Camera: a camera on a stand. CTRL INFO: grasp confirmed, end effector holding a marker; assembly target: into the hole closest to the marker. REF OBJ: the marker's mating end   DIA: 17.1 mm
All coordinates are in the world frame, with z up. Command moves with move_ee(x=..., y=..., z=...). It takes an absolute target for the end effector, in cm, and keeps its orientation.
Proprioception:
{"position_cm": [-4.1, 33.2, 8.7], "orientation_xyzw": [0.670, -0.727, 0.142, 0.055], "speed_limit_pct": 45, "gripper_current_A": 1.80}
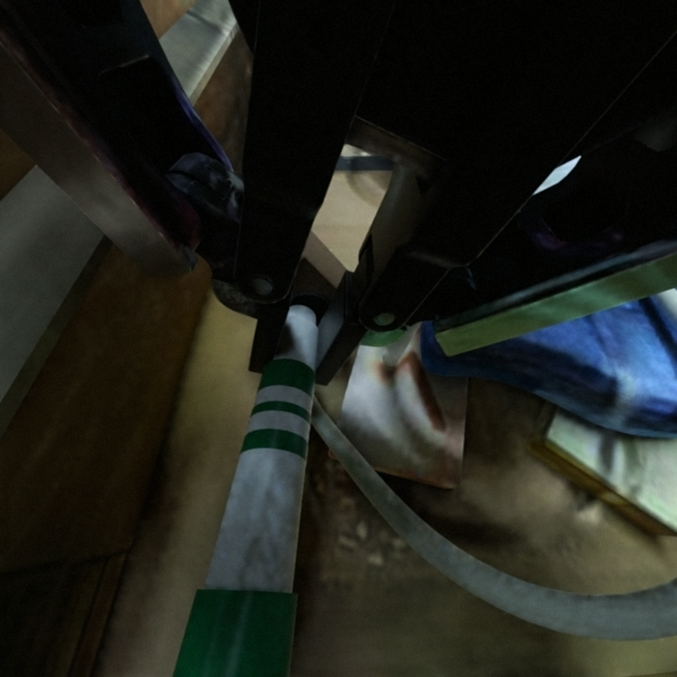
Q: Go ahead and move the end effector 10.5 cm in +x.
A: move_ee(x=6.4, y=33.2, z=8.7)
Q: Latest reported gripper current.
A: 1.80 A
